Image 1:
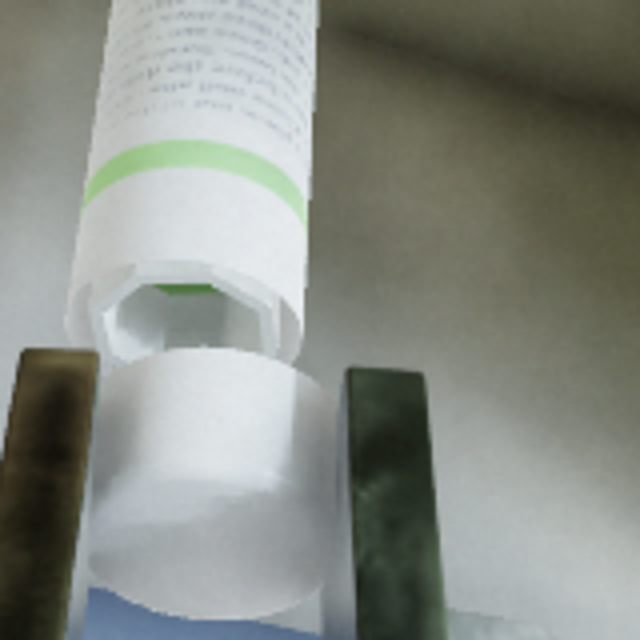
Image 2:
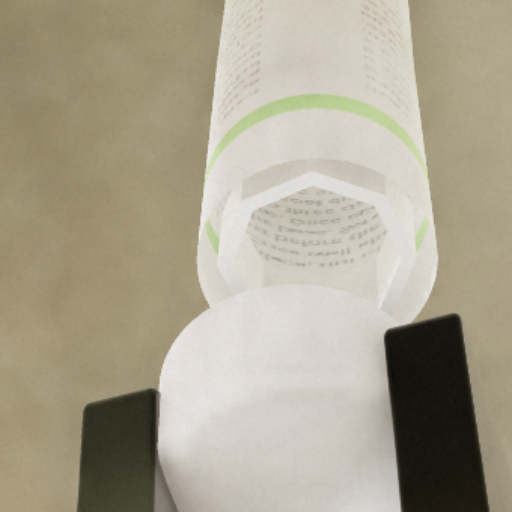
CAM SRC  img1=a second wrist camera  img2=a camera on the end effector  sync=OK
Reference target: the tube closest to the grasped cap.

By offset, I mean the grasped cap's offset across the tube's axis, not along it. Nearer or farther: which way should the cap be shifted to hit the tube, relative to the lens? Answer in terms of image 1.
Farther
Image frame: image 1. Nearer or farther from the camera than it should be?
nearer
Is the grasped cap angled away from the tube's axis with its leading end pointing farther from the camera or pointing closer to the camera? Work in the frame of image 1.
Farther
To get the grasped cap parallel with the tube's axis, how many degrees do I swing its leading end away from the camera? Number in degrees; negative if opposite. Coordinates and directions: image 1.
-5
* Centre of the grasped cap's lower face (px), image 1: [215, 431]
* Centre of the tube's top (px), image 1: [183, 332]
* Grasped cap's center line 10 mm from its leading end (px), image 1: [208, 516]
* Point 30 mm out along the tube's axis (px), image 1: [162, 593]
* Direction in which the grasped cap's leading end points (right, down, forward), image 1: [0.08, -0.74, 0.67]
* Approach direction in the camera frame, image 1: [0.07, -0.80, 0.60]
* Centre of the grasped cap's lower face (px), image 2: [291, 388]
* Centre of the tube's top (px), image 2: [317, 262]
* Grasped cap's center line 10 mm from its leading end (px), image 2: [294, 454]
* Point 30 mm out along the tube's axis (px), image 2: [314, 425]
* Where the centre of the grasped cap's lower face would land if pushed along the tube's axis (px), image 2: [294, 310]
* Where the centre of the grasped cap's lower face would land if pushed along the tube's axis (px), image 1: [223, 307]
